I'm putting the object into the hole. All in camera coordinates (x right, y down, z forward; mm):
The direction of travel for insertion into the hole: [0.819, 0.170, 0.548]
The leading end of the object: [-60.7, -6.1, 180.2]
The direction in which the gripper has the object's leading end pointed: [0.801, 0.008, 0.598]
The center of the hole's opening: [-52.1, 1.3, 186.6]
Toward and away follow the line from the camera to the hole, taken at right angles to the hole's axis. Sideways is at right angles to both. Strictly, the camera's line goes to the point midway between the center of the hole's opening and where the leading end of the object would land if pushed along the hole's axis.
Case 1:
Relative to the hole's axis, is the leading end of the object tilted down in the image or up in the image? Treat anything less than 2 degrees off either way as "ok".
Up

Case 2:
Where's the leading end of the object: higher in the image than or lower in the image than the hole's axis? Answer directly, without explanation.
Higher

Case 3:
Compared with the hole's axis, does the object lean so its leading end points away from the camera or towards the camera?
Away
